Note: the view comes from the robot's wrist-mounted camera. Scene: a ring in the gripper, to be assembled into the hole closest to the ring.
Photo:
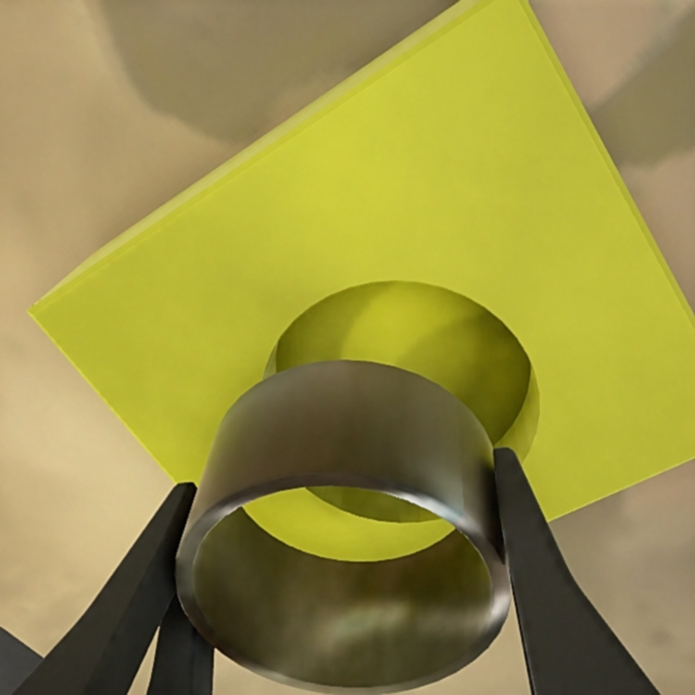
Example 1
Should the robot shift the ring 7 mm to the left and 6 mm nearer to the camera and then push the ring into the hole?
Not yet. That move goes the wrong way. Tilt the ring's rear end 2° to the left and 8° nearer to the camera, pivoting on its leading end. Shift the ring 7 mm to the right and 6 mm nearer to the camera. Then slide it straight in.
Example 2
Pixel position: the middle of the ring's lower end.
(352, 475)
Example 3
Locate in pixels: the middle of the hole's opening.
(397, 410)
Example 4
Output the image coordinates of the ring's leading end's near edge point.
(366, 359)
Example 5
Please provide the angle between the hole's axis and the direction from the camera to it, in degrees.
30
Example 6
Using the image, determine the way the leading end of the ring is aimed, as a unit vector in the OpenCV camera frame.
[0.07, -0.56, 0.83]
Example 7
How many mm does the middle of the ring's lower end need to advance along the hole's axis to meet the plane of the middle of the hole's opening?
16 mm
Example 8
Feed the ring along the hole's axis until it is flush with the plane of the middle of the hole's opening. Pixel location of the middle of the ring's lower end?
(359, 431)
